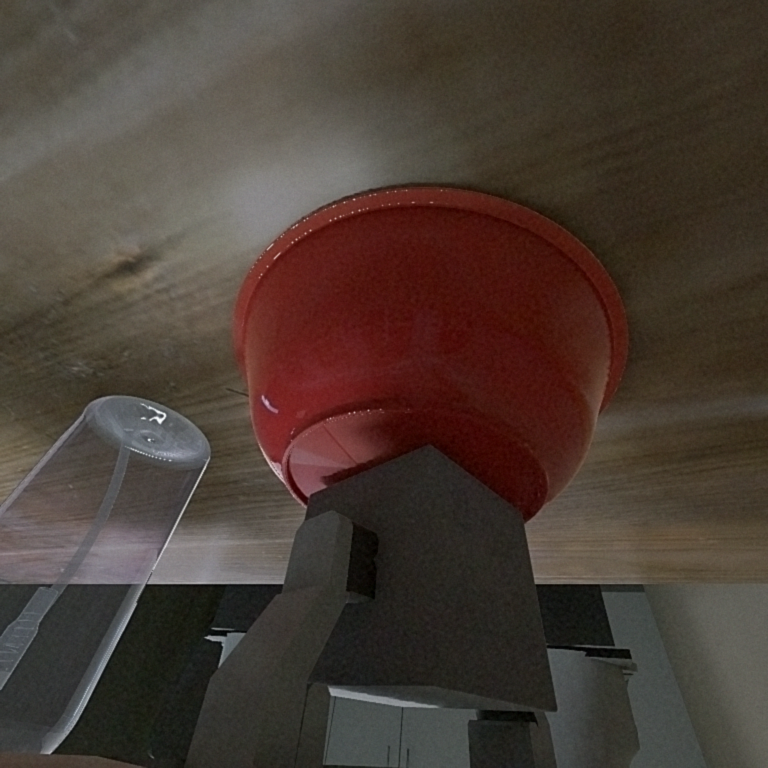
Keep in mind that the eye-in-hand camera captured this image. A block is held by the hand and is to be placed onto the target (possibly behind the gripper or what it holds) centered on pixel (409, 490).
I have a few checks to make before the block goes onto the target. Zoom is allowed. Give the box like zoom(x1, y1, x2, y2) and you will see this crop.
zoom(140, 348, 560, 768)
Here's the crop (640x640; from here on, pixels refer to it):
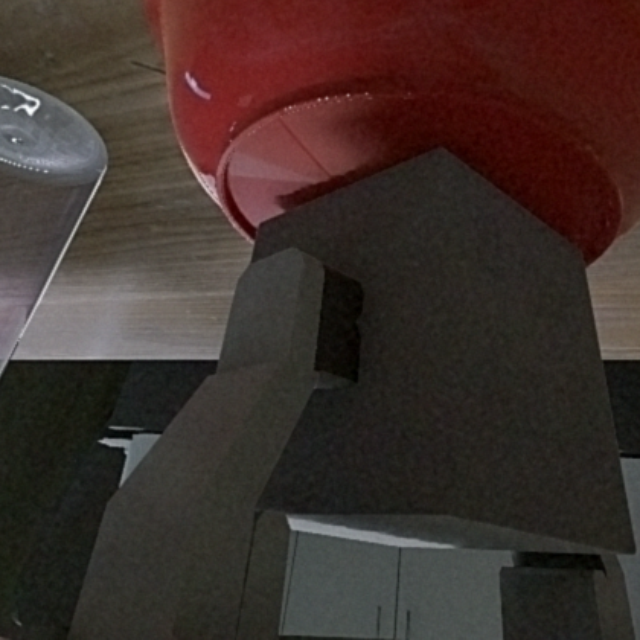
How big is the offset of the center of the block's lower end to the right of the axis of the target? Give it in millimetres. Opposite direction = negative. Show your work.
Leading end at [419, 236], target at [410, 217]
Gap along the axis ≈ 2.5 mm
Pushed straight on, it lands at [420, 226]
Its miss has a component of 10.4 px right
Scale that way ≈ 4.33 px/mm
Offset = 10.4 / 4.33 = 2.4 mm
So: 2.4
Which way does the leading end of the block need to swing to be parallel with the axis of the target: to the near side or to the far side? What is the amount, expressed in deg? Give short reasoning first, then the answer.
If it were straight, the block would be seen about 63° from end-on
It's seen about 64° from end-on
Its back end leans 64 - 63 = 1° to the far side, so its leading end points to the near side
So: far side, 1 degree
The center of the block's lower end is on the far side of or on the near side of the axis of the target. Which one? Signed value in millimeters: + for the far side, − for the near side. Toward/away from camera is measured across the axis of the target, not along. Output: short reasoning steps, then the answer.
Leading end at [419, 236], target at [410, 217]
Gap along the axis ≈ 2.5 mm
Pushed straight on, it lands at [420, 226]
Its miss has a component of 7.7 px to the far side
Scale that way ≈ 2.12 px/mm
Offset = 7.7 / 2.12 = 3.6 mm
So: 3.6
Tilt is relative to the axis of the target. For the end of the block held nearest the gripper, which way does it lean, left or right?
right
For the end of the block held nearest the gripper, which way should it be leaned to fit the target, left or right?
left
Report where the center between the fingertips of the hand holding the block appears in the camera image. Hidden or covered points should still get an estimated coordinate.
[421, 320]
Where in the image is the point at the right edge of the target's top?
[565, 232]
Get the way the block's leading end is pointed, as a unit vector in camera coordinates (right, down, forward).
[0.07, -0.73, 0.68]
